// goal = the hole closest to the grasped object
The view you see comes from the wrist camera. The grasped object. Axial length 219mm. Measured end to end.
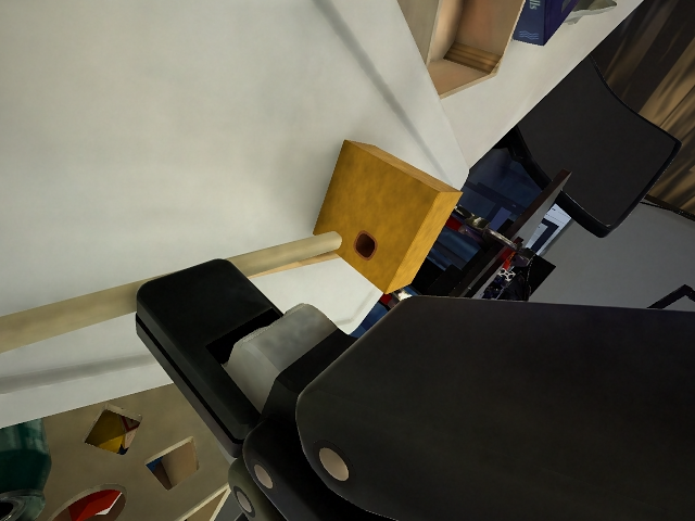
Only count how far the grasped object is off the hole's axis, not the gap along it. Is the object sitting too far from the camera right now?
No
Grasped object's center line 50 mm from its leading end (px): (208, 275)
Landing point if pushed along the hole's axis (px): (379, 232)
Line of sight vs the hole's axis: 38.0°
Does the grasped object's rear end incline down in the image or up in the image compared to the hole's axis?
Down
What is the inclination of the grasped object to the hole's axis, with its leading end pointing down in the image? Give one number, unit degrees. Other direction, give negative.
-4.3
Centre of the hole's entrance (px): (365, 245)
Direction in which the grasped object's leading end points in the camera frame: [0.64, -0.24, 0.73]
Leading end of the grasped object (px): (335, 239)
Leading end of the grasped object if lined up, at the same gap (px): (321, 254)
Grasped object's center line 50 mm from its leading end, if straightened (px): (205, 261)
